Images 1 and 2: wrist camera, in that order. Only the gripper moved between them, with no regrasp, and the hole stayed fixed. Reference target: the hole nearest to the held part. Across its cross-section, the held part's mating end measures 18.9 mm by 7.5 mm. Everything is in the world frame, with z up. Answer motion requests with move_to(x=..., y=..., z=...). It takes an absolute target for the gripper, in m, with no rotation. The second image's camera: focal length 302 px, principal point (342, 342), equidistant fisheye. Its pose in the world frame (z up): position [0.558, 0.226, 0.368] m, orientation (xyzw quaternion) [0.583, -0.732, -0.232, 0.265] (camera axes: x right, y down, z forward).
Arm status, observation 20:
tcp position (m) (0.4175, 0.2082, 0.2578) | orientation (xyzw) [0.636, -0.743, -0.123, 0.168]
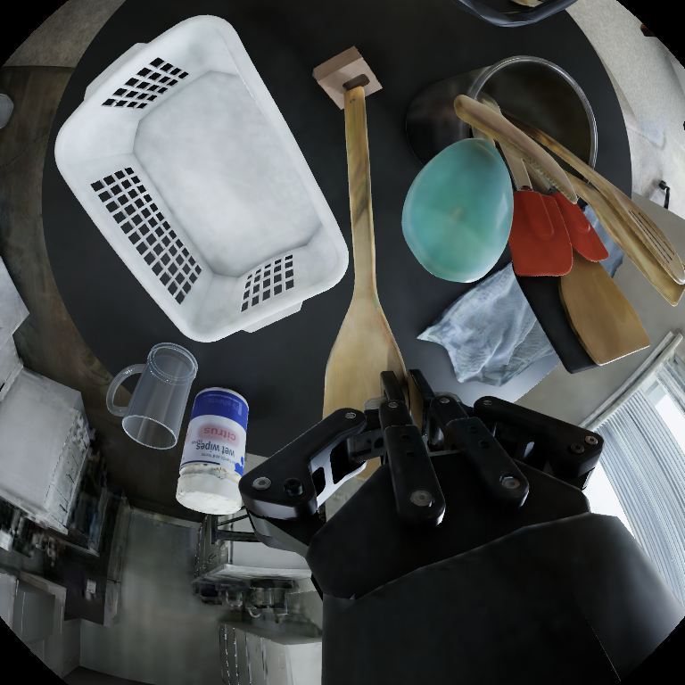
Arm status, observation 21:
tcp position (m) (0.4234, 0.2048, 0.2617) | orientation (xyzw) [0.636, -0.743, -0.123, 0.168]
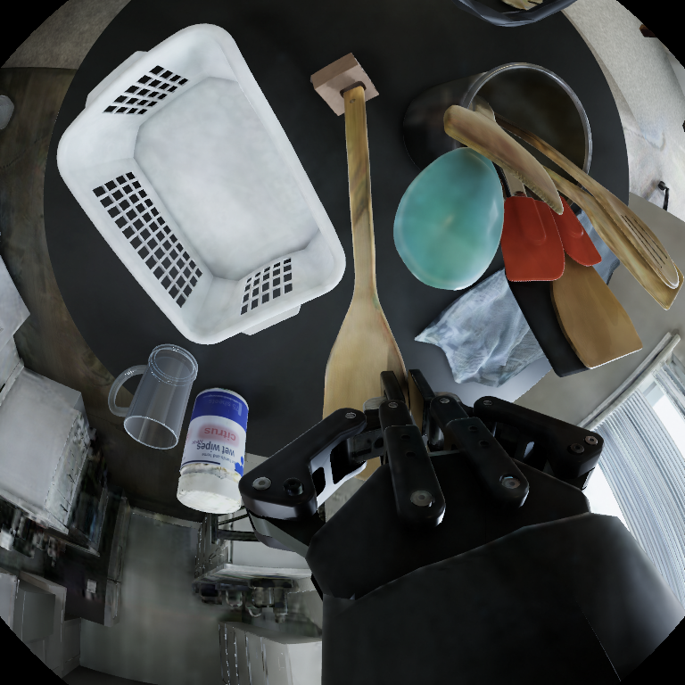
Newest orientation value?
[0.636, -0.743, -0.123, 0.168]
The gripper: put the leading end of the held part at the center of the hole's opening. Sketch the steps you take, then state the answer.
Now at (0.4234, 0.2048, 0.2617)
Move by (0.0005, 0.0003, -0.0018)
x: 0.4234 + 0.0005 = 0.4239
y: 0.2048 + 0.0003 = 0.2051
z: 0.2617 - 0.0018 = 0.2599
So: move_to(x=0.4239, y=0.2051, z=0.2599)
